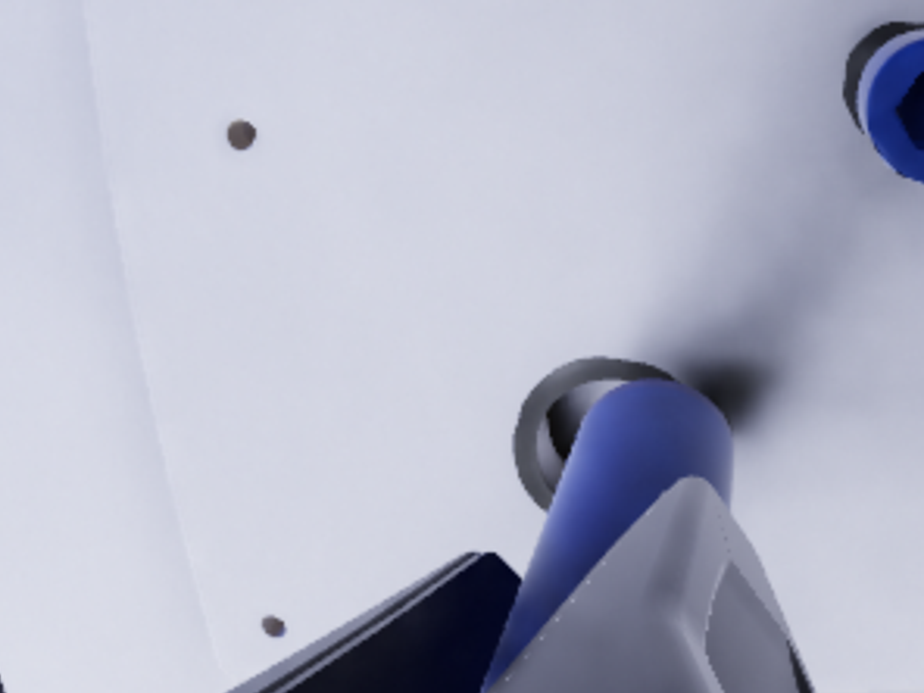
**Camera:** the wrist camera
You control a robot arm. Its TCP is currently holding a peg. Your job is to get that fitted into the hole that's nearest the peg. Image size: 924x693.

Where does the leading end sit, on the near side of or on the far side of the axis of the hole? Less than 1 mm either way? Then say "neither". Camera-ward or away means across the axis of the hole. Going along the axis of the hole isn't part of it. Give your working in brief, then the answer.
Leading end at (655, 450), hole at (613, 454)
Gap along the axis ≈ 6.5 mm
Pushed straight in, it lands at (660, 424)
Its miss has a component of 39.6 px to the near side
Scale that way ≈ 8.5 px/mm
Offset = 39.6 / 8.5 = 4.7 mm
Final answer: Near side

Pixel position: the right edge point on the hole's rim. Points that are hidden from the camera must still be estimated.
(692, 471)

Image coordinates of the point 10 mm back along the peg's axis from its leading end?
(646, 496)

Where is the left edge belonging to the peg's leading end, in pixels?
(579, 432)

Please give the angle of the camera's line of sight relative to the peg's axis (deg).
26°
